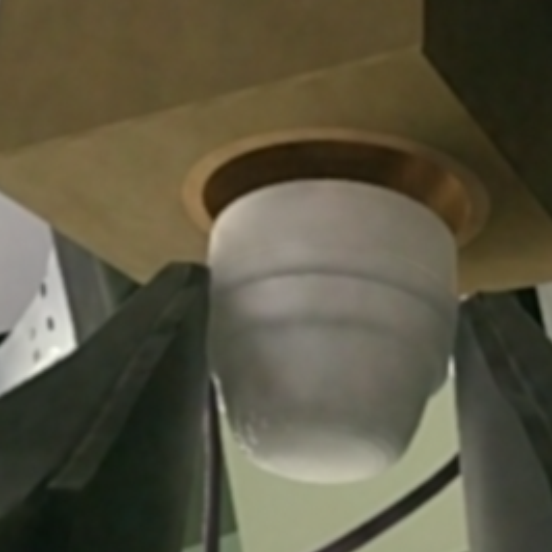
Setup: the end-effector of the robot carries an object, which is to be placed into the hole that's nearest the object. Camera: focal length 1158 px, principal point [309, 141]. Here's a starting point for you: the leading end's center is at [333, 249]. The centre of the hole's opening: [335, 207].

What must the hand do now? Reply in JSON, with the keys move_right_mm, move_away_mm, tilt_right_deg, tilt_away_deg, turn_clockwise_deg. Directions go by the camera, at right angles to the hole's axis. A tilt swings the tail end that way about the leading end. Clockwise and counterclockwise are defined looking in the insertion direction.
{"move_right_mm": 0.0, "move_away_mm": -3.5, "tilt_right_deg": 0, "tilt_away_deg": 7, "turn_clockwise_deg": 0}
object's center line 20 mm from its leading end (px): [324, 382]
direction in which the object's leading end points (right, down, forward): [0.07, -0.79, 0.60]
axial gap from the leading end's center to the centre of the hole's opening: 0.5 cm
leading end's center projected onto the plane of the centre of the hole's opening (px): [334, 219]
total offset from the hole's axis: 0.3 cm
